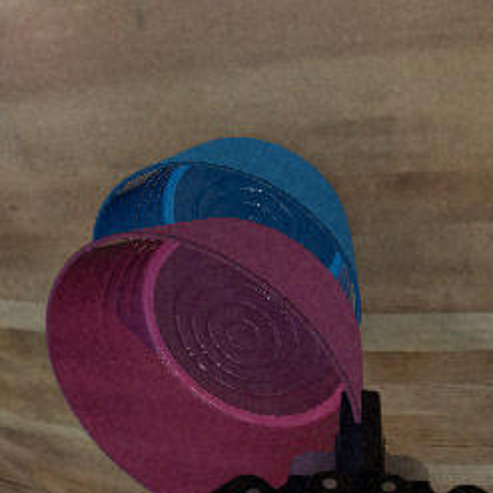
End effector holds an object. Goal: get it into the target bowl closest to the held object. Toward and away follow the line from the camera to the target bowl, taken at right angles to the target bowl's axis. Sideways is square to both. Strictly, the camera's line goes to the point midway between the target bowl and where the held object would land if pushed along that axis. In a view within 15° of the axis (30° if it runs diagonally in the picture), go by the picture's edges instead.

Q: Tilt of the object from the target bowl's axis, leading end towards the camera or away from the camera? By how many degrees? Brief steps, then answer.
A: If it were straight, the object would be seen about 48° from end-on
It's seen about 41° from end-on
Its tail end leans 48 - 41 = 7° towards the camera, so its leading end points away from the camera
Final answer: 7° away
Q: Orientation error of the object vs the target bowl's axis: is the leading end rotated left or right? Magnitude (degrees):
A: 10° right
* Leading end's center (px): (245, 329)
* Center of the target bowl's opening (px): (218, 293)
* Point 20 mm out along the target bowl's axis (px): (201, 325)
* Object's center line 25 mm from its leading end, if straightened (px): (225, 375)
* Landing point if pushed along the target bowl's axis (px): (256, 306)
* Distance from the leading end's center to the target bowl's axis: 16.4 mm
